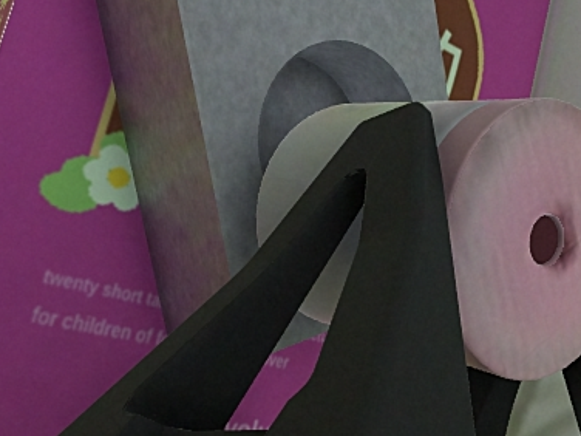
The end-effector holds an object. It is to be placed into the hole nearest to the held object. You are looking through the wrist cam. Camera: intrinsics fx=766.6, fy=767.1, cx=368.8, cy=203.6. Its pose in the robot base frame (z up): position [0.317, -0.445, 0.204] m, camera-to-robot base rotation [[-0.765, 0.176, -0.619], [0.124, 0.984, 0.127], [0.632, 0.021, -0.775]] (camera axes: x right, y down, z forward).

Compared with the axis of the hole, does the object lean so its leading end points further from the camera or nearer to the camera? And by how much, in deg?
1.3° further
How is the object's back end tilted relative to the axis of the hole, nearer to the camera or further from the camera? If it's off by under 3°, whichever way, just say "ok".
ok
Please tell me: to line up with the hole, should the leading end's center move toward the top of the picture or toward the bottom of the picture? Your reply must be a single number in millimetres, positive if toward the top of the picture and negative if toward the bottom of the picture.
+16.4
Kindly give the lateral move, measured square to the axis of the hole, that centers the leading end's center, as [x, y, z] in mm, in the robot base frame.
[-11.5, -14.9, 0.0]
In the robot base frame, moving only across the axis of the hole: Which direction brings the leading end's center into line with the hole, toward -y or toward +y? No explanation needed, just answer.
-y
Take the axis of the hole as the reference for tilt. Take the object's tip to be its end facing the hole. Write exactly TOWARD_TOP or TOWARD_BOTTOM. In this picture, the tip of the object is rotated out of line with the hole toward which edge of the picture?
TOWARD_TOP
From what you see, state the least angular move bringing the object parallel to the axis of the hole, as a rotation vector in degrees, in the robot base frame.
[2, -2, 0]
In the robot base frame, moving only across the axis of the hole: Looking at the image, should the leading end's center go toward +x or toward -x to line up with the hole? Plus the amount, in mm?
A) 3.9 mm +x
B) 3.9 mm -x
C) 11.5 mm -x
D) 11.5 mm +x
C
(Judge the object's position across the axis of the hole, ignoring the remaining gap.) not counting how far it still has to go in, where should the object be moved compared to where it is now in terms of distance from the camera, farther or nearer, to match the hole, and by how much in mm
farther, 9.2 mm
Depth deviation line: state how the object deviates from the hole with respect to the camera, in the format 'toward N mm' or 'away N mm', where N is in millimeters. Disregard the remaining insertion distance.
toward 9.2 mm
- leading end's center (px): (349, 214)
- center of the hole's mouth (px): (346, 143)
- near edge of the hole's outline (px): (257, 141)
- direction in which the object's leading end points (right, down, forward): [-0.61, -0.07, 0.79]
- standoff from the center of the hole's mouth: 12.8 mm
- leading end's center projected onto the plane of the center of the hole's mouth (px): (315, 212)
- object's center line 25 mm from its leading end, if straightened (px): (426, 218)
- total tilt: 3.0°
